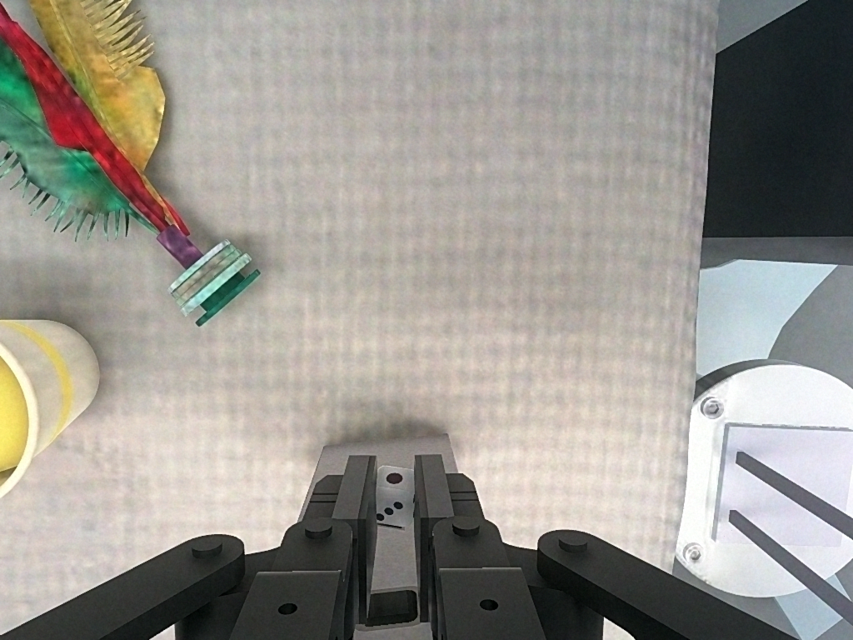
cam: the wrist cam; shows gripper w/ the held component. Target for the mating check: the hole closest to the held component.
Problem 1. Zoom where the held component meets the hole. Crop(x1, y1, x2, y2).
crop(280, 390, 530, 640)
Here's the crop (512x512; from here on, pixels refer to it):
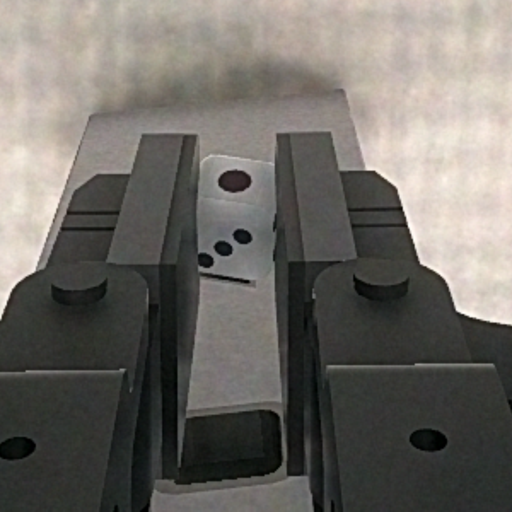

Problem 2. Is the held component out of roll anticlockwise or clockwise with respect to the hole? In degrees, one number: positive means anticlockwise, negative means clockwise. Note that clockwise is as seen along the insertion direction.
-15.1

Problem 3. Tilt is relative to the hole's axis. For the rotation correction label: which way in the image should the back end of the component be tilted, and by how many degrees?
Left, 3.7°

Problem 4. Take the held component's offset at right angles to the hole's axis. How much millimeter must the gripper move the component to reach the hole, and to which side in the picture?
4 mm to the left

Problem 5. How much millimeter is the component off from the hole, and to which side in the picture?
4 mm to the right

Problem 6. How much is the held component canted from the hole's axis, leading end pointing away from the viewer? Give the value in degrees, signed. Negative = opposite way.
+19.6

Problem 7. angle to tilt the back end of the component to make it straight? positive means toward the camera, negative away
-19.6°

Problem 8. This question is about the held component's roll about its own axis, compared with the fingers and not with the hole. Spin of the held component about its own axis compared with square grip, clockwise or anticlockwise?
clockwise

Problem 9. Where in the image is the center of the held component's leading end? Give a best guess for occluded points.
(235, 251)

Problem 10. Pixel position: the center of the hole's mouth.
(224, 445)

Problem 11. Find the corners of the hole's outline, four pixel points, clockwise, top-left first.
(170, 419), (279, 407), (283, 473), (163, 486)

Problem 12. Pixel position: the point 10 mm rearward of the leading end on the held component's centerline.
(234, 189)

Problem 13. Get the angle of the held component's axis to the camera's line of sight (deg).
46.4°

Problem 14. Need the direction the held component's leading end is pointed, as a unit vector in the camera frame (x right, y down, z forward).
[-0.02, 0.89, 0.45]

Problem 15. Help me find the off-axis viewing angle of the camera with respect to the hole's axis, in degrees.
58.4°

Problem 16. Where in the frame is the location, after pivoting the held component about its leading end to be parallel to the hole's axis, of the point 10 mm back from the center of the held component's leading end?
(227, 174)

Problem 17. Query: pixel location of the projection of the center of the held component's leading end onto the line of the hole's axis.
(204, 254)

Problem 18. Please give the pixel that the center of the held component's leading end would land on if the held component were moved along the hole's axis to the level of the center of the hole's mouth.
(254, 442)
